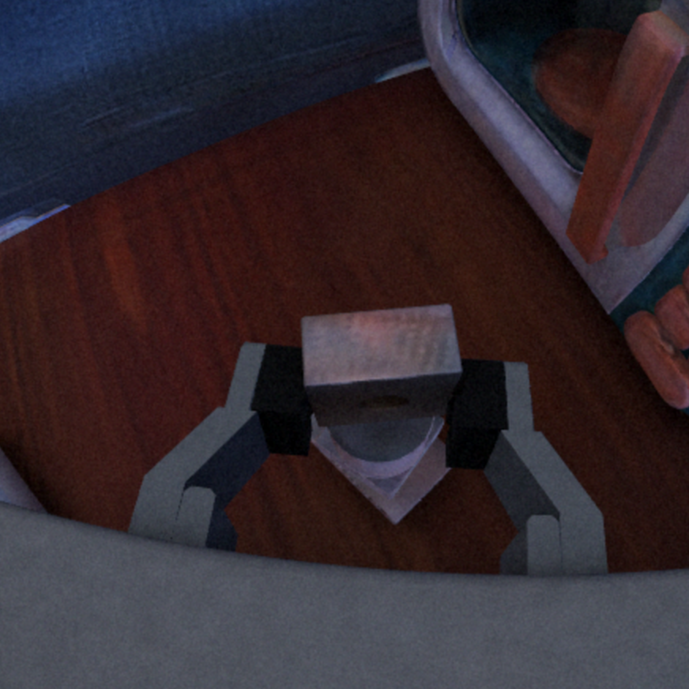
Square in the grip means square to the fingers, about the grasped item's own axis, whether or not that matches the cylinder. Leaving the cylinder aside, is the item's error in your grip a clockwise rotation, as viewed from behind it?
No

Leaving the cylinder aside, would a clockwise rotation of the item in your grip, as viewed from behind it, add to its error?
No

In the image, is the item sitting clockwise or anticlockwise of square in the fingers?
anticlockwise

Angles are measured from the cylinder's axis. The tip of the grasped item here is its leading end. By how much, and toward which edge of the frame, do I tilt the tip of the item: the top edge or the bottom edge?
2° toward the top edge

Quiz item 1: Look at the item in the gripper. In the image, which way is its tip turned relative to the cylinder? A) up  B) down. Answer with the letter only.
B
